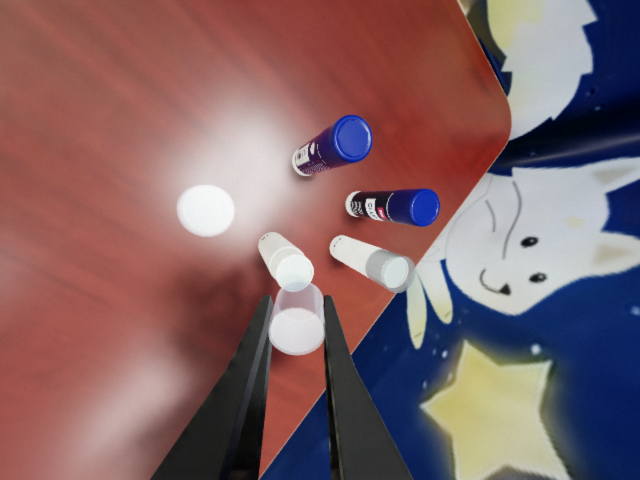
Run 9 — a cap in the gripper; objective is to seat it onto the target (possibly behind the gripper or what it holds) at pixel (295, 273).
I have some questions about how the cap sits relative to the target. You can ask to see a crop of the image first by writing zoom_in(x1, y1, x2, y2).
zoom_in(210, 210, 340, 340)
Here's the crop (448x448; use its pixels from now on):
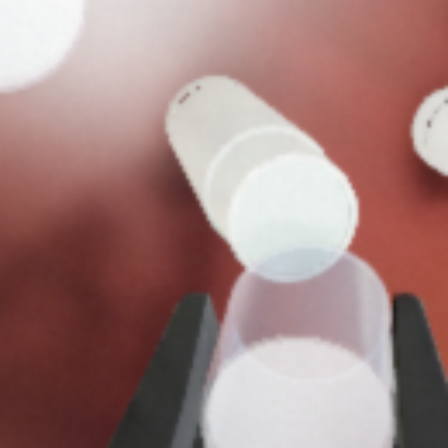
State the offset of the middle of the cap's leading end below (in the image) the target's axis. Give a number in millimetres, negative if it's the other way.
11.1
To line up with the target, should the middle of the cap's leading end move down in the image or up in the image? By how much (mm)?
Up, 11.1 mm
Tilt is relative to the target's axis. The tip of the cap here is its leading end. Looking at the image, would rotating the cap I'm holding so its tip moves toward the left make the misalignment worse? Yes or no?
No
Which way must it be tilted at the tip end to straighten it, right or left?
left
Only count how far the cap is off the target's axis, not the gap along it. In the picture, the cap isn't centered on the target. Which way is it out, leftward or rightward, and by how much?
Leftward, 1.2 mm
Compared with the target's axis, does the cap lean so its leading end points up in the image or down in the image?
Up
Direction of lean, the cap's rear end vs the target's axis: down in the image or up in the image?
Down
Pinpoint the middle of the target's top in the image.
[294, 219]
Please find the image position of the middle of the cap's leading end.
[309, 315]
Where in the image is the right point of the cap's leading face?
[391, 318]
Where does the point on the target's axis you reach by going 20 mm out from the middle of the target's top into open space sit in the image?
[328, 260]
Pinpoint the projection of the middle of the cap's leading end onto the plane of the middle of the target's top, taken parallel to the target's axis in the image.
[288, 283]
